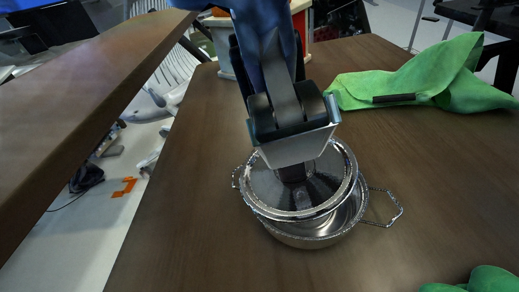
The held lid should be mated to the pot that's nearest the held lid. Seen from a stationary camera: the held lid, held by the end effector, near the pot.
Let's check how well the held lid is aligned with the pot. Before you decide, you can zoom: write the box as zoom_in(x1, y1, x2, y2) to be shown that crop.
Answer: zoom_in(180, 62, 410, 292)
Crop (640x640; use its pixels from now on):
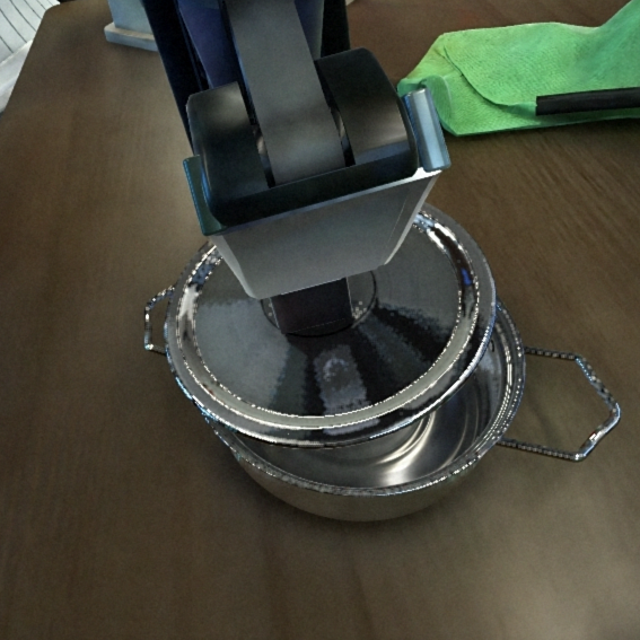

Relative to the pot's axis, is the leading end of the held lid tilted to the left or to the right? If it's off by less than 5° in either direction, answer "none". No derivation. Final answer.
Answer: right

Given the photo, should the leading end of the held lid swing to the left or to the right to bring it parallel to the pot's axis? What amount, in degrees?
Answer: 7.6° left

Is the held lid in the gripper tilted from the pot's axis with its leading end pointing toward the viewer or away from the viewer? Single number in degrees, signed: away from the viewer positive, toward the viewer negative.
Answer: 2.3

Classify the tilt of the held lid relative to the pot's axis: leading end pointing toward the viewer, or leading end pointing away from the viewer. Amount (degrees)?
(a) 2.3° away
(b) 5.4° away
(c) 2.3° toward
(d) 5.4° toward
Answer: a

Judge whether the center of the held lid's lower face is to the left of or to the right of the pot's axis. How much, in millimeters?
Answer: 7.8 mm left

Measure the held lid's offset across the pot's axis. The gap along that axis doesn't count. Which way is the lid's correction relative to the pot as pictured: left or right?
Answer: Right

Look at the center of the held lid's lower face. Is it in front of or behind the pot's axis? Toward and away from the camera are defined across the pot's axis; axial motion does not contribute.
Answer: behind
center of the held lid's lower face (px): (319, 298)
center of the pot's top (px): (346, 337)
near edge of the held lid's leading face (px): (324, 451)
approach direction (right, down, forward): [0.15, 0.75, 0.65]
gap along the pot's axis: 11.2 mm
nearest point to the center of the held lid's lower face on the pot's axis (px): (346, 313)
